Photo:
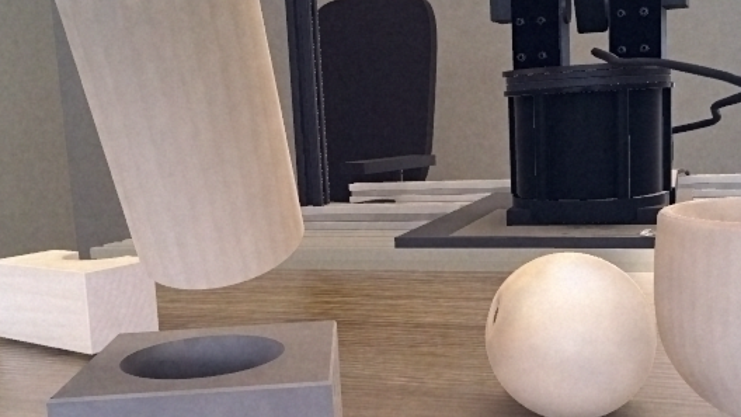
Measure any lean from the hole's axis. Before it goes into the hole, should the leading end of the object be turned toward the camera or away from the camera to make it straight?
toward
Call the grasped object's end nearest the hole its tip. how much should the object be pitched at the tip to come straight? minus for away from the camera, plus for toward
+23°
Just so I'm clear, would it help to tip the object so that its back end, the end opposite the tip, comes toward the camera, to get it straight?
No
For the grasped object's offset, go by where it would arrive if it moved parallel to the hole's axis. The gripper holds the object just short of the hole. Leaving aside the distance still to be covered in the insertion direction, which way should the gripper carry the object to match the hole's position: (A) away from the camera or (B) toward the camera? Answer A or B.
A
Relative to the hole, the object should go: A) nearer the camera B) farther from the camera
B
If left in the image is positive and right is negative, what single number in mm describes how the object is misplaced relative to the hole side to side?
-5 mm
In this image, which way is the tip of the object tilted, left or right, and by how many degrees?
Right, 9 degrees
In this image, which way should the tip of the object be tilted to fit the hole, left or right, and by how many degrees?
Left, 9 degrees
